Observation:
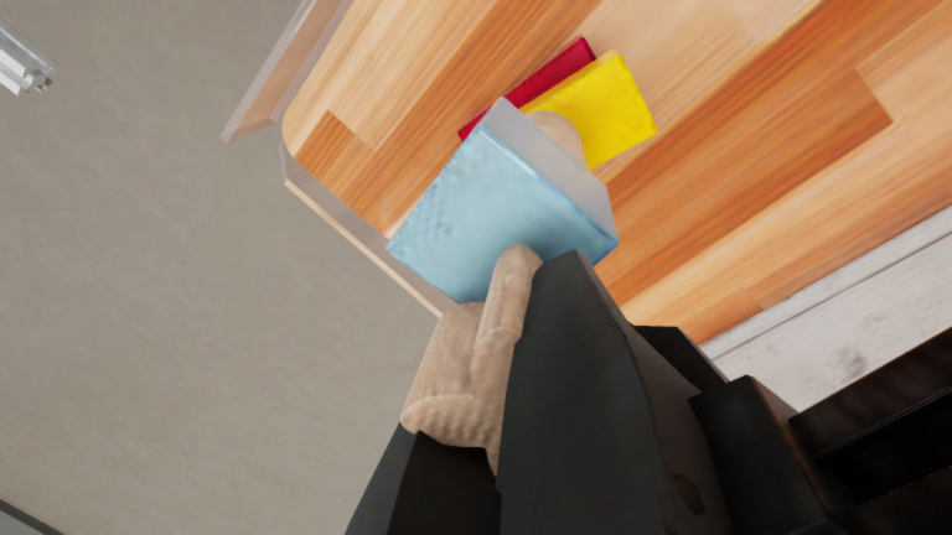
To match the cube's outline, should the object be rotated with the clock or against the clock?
with
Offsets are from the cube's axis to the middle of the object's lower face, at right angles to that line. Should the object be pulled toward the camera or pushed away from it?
pulled
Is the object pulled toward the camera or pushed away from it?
pushed
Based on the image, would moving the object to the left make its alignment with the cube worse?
No
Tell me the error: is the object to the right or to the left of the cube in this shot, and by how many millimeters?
To the right, 7.8 millimeters
